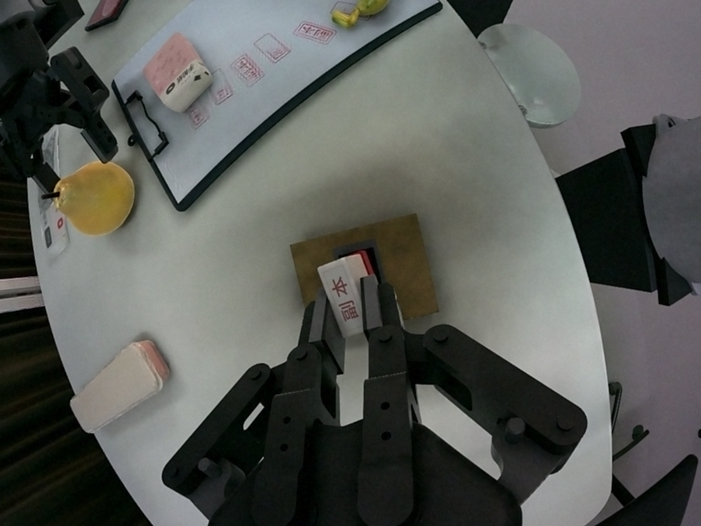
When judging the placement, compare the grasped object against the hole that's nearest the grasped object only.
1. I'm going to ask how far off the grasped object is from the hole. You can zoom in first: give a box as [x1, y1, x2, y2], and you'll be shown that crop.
[290, 190, 440, 340]
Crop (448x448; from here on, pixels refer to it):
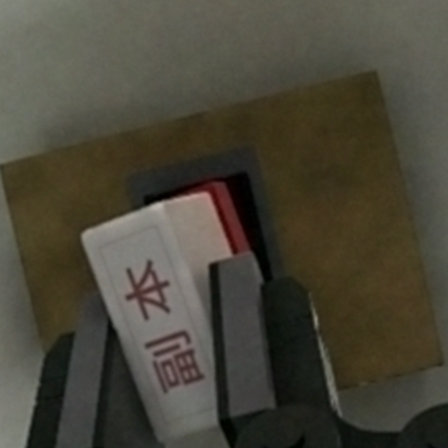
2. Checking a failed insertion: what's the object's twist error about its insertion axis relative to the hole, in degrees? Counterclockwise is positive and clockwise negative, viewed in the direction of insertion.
7°
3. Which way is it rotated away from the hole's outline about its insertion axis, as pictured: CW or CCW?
CCW
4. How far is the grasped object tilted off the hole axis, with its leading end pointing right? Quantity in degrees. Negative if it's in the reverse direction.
2
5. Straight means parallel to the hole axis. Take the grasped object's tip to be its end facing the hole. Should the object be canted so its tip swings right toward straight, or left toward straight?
Left
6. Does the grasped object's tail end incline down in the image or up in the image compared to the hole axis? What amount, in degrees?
0 degrees
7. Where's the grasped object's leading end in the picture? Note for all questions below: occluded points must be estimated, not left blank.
(215, 279)
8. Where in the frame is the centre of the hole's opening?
(217, 278)
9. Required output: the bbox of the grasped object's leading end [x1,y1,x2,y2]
[144, 181, 286, 375]
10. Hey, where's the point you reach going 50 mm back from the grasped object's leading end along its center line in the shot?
(176, 312)
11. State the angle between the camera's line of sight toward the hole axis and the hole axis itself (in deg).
7 degrees
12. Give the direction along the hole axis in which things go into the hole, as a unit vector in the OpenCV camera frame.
[0.12, -0.03, 0.99]
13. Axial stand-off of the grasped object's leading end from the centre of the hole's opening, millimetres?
Unclear from nearly end-on: about 0 to 9 mm. A side view would settle it.
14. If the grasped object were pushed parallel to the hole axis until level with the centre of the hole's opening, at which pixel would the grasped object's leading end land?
(217, 277)
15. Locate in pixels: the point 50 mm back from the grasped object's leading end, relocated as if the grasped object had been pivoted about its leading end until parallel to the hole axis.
(188, 310)
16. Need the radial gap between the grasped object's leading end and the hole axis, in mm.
0.3 mm
